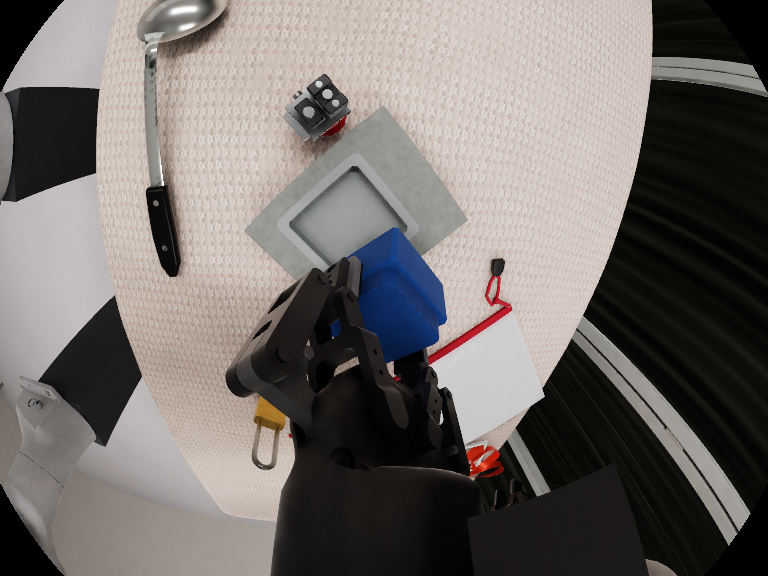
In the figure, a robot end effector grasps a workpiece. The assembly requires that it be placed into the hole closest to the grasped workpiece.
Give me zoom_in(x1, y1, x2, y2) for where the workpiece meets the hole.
zoom_in(220, 80, 520, 380)
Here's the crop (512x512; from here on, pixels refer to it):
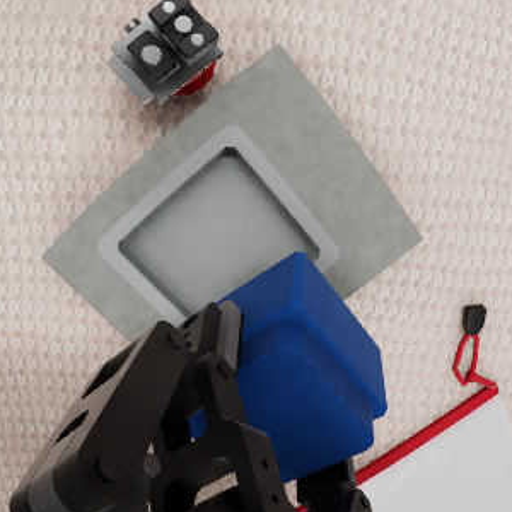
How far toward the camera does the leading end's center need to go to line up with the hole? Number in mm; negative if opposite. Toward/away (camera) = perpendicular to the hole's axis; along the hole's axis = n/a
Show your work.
Leading end at (283,337), hole at (220,248)
Gap along the axis ≈ 16.6 mm
Pushed straight in, it lands at (277,320)
Its miss has a component of 84.3 px away from the camera
Scale that way ≈ 2.18 px/mm
Offset = 84.3 / 2.18 = 38.7 mm
Answer: 38.7
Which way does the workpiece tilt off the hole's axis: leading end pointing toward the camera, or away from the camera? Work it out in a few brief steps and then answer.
Leading end at (283,337)
50 mm back along its center line: (273,425)
If it were straight, that would be at (305,404)
The difference has a component of 15.5 px away from the camera
At about 2.4 px/mm, that's 15.5 / 2.4 = 6.5 mm
Its back end leans asin(6.5 / 50) = 7° that way, so its leading end points toward the camera
Answer: Toward
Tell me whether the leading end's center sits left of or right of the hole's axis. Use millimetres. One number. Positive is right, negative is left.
16.2
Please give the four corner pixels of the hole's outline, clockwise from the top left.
(114,246), (230,142), (323,253), (212,343)
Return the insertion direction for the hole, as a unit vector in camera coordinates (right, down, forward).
[-0.14, -0.47, 0.87]
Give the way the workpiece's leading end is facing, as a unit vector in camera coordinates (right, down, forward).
[0.08, -0.62, 0.78]
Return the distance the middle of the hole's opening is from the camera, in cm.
21.1 cm
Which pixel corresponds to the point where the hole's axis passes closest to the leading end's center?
(221,260)
